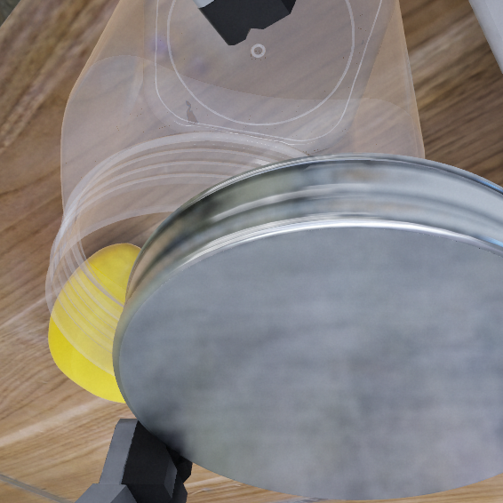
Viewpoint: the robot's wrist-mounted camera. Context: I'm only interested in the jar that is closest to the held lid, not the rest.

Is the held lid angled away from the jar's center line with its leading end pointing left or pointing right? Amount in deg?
Left, 1°
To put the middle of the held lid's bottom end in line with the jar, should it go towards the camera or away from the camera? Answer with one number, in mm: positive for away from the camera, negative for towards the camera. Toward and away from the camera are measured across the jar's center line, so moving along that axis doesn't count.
11.8
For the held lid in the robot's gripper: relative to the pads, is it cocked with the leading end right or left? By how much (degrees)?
0°
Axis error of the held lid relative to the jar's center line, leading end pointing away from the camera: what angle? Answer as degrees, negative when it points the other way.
6
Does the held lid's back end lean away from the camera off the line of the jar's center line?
No
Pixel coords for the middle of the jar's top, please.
(211, 331)
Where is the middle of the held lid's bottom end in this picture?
(335, 335)
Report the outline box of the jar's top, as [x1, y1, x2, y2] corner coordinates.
[45, 205, 387, 409]
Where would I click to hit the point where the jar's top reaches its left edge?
(48, 316)
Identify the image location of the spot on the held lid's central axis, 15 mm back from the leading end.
(338, 400)
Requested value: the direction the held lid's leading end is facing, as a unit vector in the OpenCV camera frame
[0.12, -0.70, 0.71]
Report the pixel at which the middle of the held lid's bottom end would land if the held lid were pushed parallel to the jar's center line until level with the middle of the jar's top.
(335, 310)
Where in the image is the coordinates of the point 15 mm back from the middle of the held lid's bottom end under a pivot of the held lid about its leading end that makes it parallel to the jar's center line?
(335, 404)
